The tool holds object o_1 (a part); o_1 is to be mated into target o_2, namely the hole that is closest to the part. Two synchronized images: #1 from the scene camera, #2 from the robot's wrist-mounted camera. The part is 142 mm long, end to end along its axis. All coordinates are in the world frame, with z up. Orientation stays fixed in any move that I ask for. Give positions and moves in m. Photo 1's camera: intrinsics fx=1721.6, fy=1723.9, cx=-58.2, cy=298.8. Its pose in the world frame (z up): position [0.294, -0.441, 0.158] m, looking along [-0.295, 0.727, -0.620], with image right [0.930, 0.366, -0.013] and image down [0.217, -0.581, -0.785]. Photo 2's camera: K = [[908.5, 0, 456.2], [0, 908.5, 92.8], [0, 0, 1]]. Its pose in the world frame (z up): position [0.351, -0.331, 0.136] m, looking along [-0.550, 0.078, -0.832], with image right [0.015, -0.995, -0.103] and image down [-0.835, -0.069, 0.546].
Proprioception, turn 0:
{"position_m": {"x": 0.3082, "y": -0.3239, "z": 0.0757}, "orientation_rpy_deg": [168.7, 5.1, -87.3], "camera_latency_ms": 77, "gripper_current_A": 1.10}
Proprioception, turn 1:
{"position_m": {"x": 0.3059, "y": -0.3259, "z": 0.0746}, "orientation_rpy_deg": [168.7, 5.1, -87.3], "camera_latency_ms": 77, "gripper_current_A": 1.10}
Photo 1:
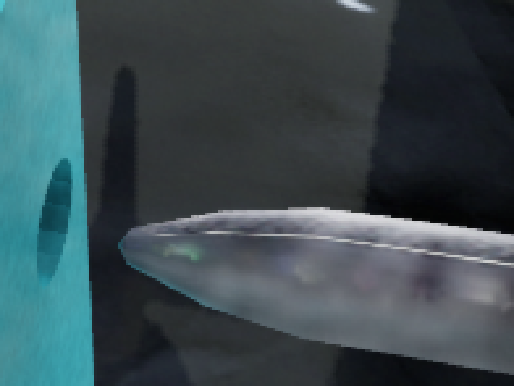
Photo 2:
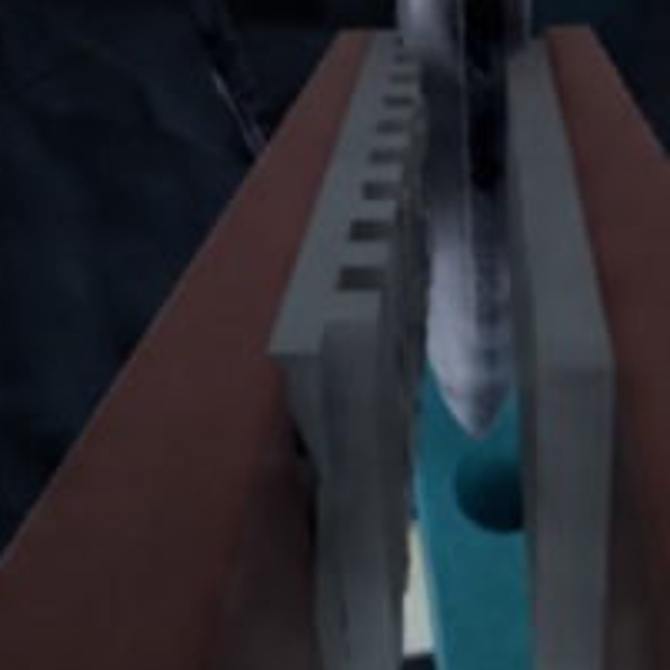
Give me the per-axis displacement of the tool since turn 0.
{"x": -0.0023, "y": -0.0020, "z": -0.0011}
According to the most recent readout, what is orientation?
[168.7, 5.1, -87.3]
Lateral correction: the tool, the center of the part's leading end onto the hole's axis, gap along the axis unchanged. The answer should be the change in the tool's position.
{"x": 0.0001, "y": -0.0025, "z": 0.0028}
